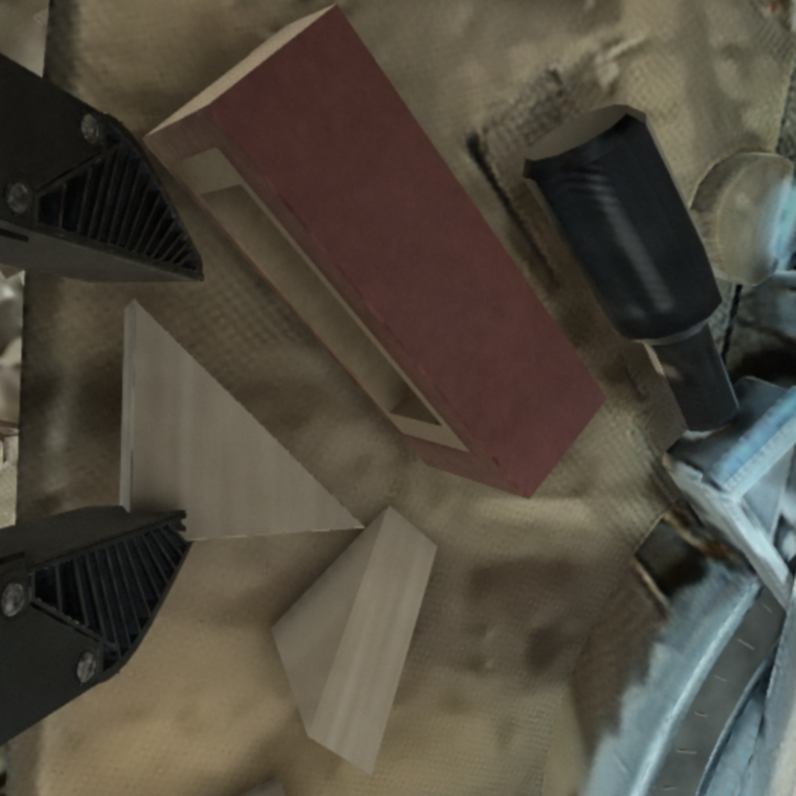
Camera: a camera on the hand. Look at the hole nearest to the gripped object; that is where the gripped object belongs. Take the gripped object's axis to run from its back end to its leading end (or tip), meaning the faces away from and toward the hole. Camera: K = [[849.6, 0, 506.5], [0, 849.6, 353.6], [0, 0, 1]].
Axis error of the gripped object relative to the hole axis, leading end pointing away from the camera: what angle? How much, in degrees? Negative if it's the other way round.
-1
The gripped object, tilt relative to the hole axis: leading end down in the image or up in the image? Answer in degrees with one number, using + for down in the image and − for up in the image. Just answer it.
+1
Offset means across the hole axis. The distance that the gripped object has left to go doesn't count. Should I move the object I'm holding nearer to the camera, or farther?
I should move it nearer.
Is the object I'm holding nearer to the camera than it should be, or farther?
It's farther than it should be.
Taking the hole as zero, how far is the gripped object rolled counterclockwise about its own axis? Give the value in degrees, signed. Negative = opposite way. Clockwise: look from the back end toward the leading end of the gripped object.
+10
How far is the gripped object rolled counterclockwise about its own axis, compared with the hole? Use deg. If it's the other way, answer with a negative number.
+10
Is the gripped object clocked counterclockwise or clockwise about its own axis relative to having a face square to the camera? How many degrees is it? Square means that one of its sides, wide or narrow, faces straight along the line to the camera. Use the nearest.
9 deg clockwise
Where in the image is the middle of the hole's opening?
[325, 314]
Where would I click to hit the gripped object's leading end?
[245, 418]
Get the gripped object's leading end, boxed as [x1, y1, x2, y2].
[124, 298, 366, 527]
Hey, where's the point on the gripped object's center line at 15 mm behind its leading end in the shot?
[196, 466]
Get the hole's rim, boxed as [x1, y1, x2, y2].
[199, 183, 443, 426]
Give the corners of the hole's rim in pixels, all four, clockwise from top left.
[199, 194], [240, 183], [443, 426], [389, 412]
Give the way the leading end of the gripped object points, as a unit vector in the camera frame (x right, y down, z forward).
[0.62, -0.69, 0.38]
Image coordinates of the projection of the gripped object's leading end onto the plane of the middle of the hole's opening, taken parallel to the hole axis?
[334, 329]
